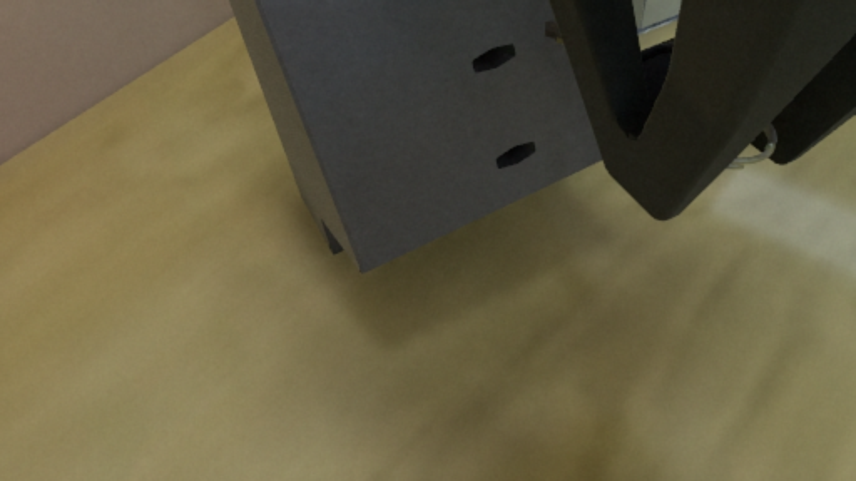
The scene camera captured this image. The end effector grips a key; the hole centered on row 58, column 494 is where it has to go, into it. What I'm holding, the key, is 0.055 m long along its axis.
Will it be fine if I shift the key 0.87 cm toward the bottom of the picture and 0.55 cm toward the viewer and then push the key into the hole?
No. Tilt the key's rear end 9.8° toward the top of the picture and 6.7° toward the viewer, pivoting on its leading end. Then make that move, and guide it straight in.

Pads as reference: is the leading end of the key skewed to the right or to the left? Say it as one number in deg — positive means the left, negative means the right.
2.8
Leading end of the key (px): [546, 24]
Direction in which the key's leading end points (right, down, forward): [-0.45, -0.53, 0.72]
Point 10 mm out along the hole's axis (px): [518, 65]
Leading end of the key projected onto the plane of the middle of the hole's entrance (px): [528, 20]
